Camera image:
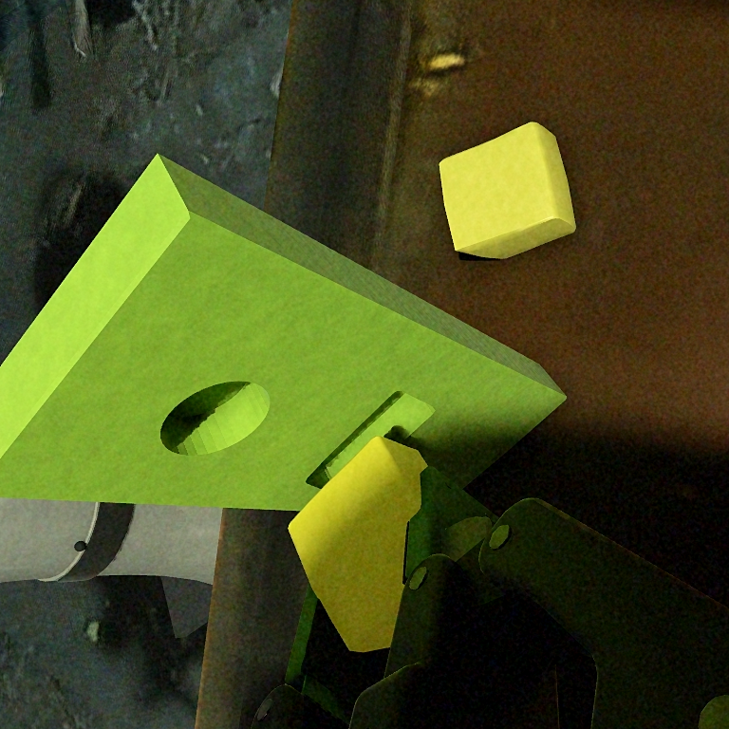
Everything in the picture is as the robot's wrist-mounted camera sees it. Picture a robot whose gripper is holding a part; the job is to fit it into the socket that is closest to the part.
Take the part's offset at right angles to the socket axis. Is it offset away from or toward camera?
Toward

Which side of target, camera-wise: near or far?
Near.

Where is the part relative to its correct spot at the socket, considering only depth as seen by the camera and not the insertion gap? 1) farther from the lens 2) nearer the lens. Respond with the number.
2

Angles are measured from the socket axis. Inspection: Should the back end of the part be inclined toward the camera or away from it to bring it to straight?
The back end should be inclined 3° away from the camera.

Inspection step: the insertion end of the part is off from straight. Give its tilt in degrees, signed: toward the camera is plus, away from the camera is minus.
-3°

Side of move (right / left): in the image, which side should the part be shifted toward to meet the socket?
Right
